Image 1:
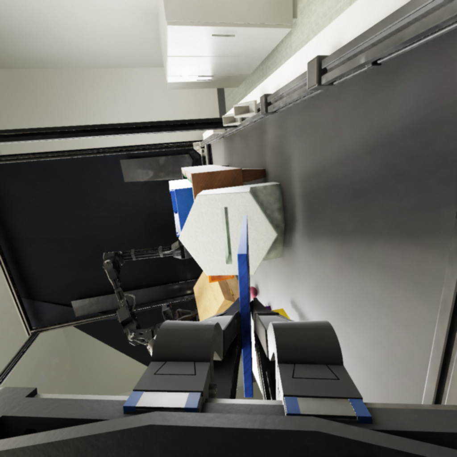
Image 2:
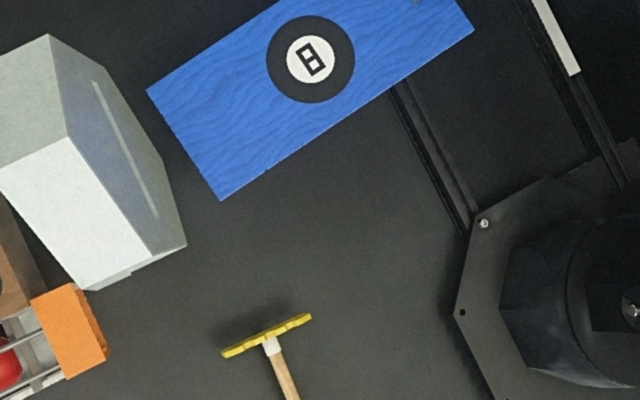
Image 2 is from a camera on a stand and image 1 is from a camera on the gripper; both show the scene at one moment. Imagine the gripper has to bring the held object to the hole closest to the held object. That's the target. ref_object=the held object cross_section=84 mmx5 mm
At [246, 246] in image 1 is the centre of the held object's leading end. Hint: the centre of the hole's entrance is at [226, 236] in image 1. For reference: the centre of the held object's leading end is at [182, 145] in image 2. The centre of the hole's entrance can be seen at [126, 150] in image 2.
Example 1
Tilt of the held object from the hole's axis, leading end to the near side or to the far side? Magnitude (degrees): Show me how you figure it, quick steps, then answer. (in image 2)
If it were straight, the held object would be seen about 80° from end-on
It's seen about 84° from end-on
Its back end leans 84 - 80 = 4° to the far side, so its leading end points to the near side
Answer: Near side, 4 deg
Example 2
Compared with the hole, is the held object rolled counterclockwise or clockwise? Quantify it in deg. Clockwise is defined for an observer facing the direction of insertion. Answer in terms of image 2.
Clockwise, 1 deg
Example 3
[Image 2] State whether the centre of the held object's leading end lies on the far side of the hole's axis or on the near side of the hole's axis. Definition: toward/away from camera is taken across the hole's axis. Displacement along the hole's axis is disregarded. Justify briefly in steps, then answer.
Image 2: leading end at [182, 145], hole at [126, 150]
Image 1: leading end at [246, 246], hole at [226, 236]
Let g be the gap along the axis, d the offset away from image 2's camera, and s the offset downward in image 2
s ≈ 12.0 mm
In image 2 it looks 31.6 mm out along the axis: 0.96 g + 0.26 d = 31.6
In image 1 it looks 29.6 mm across the axis (right is positive): 0.82 d + 0.57 s = 29.6
Solving: g = 25.4 mm, d = 27.8 mm
Answer: Far side
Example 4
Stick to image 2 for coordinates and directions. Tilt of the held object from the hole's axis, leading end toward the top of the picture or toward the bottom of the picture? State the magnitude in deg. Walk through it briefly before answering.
Leading end at [182, 145]
50 mm back along its center line: [249, 101]
If it were straight, that would be at [254, 111]
The difference has a component of 11.4 px toward the top of the picture
At about 1.62 px/mm, that's 11.4 / 1.62 = 7.0 mm
Its back end leans asin(7.0 / 50) = 8° that way, so its leading end points toward the bottom of the picture
Answer: Down, 8 deg
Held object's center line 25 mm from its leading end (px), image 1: [246, 250]
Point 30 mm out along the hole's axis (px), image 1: [224, 244]
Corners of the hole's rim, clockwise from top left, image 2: [90, 79], [96, 82], [161, 219], [156, 219]
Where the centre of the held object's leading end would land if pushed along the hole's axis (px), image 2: [146, 163]
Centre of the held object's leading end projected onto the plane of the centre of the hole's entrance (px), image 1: [247, 239]
